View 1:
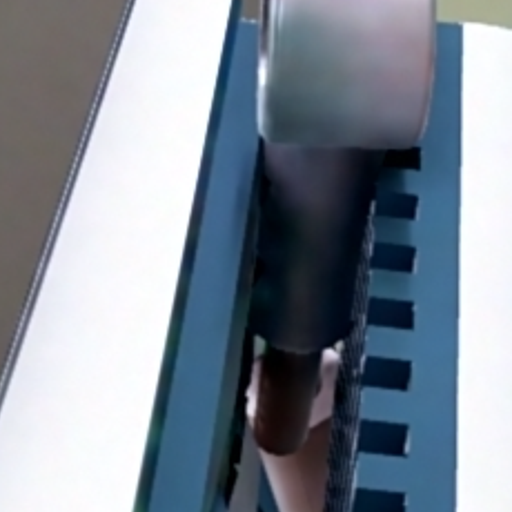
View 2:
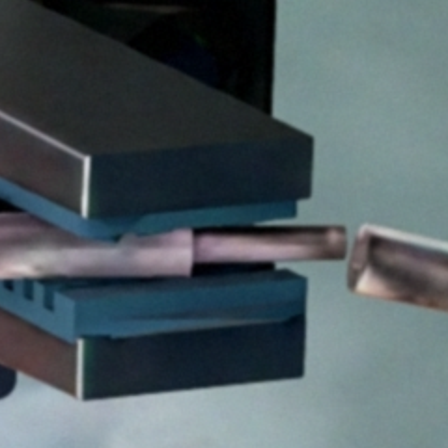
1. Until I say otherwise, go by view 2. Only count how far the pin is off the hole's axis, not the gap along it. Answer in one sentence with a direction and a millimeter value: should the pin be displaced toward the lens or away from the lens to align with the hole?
It should be displaced 3.5 mm toward the lens.
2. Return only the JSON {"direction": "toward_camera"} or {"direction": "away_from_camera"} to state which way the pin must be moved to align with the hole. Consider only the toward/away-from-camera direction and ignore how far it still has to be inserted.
{"direction": "toward_camera"}
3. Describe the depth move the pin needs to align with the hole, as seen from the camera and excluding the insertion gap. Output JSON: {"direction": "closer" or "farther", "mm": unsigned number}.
{"direction": "closer", "mm": 3.5}
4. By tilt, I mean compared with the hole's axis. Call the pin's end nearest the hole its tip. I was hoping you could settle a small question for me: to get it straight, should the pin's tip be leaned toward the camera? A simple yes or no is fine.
No
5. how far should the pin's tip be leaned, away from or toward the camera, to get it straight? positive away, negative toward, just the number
+3°
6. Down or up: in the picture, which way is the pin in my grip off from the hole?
up
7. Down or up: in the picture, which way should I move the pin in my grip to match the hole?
down
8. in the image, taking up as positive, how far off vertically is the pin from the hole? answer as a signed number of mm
+1.2 mm
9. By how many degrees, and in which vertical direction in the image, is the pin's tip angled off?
11° up
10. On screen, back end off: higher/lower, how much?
Lower, 11°
